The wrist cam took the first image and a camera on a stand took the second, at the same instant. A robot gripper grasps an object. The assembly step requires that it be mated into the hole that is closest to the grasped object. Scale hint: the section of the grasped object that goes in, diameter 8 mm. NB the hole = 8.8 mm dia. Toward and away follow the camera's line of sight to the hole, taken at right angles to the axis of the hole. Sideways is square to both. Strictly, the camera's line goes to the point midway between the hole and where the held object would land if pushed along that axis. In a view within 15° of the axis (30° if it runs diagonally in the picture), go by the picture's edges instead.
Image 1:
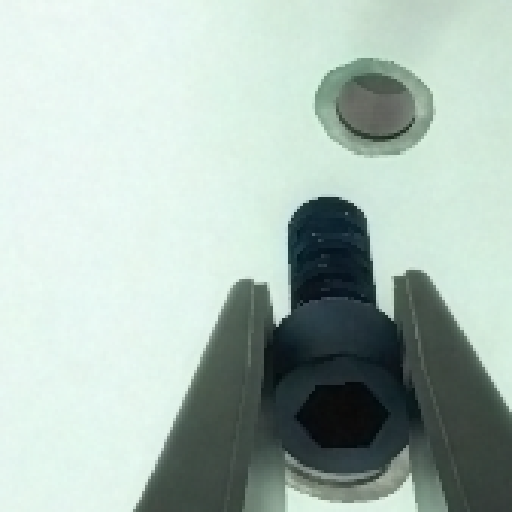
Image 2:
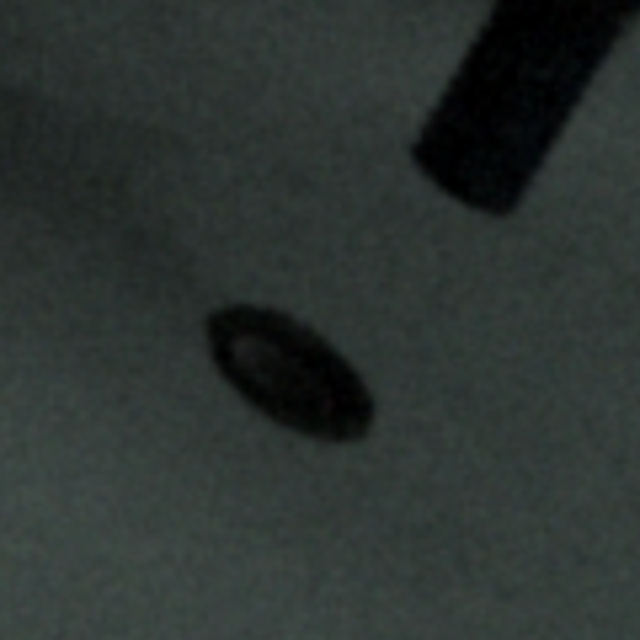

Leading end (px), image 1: (327, 228)
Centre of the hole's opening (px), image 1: (375, 107)
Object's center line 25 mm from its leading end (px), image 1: (340, 390)
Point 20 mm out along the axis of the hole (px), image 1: (356, 213)
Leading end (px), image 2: (460, 182)
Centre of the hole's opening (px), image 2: (289, 370)
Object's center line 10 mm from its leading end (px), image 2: (535, 55)
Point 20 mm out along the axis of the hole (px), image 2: (443, 148)
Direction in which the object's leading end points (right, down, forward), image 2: [-0.47, 0.83, 0.31]
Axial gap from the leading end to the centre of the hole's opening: 20.1 mm
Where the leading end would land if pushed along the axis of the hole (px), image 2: (304, 406)
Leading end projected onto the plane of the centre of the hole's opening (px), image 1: (349, 121)

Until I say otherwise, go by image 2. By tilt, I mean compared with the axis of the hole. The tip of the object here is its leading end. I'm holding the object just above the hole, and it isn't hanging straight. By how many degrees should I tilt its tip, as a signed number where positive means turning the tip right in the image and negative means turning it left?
-4°

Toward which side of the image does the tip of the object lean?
Right

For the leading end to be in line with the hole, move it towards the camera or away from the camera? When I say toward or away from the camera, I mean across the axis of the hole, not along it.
Away

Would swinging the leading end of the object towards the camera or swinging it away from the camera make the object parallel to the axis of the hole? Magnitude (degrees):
Away, 9°

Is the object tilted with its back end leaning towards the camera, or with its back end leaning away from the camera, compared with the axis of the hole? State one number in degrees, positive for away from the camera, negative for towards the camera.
9

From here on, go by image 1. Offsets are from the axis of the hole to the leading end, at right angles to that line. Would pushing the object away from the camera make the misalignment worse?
Yes

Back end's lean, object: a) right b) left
a
